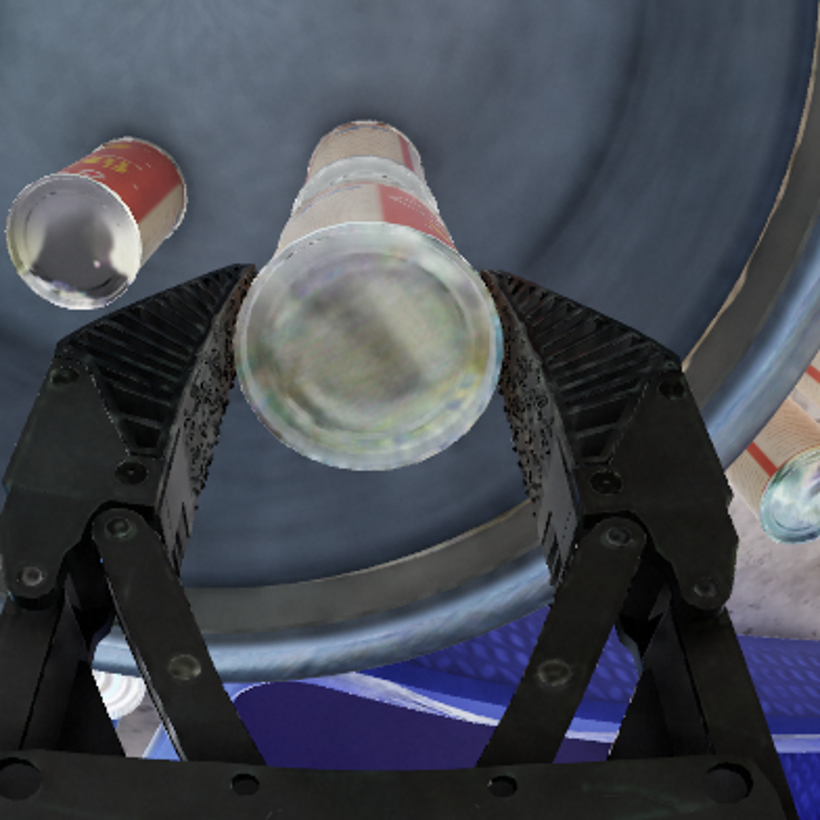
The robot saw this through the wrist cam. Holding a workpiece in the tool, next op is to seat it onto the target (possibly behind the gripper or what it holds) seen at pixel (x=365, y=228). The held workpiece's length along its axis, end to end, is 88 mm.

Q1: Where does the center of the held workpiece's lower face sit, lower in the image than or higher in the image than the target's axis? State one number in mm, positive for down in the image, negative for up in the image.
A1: -2.4
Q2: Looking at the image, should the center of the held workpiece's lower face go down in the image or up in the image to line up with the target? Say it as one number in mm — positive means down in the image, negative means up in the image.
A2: +2.4
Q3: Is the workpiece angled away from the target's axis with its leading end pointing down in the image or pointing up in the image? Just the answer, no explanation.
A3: Down
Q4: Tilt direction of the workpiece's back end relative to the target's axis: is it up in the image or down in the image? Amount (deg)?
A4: Up, 6.3°
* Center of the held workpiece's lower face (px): [365, 264]
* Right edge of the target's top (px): [440, 227]
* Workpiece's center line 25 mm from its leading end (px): [366, 283]
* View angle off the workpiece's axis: 11.2°
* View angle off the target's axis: 15.1°
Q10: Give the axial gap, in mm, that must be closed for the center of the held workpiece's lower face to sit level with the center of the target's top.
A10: Can't tell exactly from this far: probably 40 to 72 mm. A closer look would settle it.
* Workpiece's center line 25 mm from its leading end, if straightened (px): [365, 293]
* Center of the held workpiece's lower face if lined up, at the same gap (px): [364, 272]
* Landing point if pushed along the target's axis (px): [366, 221]
